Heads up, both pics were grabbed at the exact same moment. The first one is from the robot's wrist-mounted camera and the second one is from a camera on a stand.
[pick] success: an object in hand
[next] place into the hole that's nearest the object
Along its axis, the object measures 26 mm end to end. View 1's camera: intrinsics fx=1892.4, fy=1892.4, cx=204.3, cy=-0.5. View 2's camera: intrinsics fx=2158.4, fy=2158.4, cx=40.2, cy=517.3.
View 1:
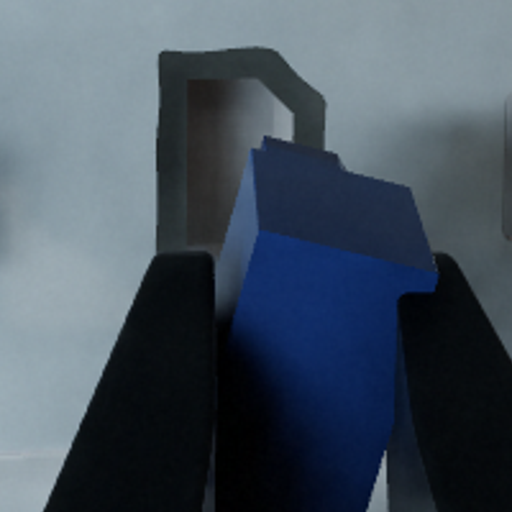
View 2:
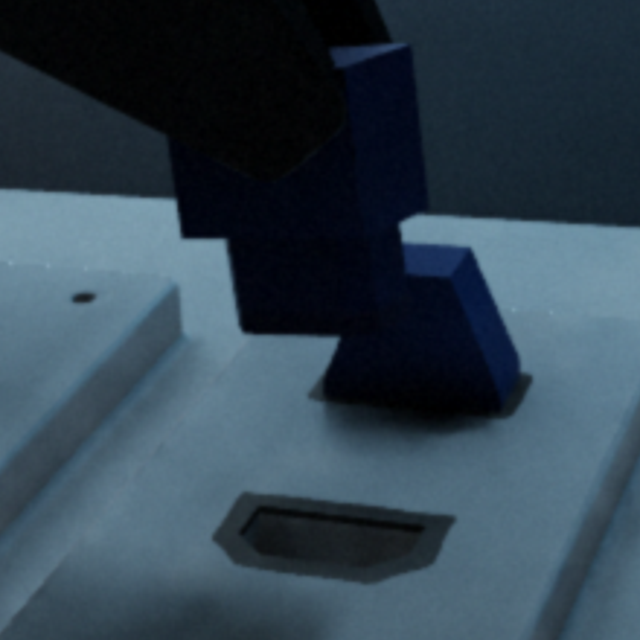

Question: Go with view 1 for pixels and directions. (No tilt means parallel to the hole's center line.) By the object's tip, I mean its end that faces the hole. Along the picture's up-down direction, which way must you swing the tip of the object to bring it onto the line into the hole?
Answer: Downward

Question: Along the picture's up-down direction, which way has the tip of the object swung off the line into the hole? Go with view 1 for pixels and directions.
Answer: Upward

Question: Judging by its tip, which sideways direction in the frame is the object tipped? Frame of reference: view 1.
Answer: Right

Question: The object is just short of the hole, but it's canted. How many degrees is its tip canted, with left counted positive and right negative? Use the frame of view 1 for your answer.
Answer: -8°
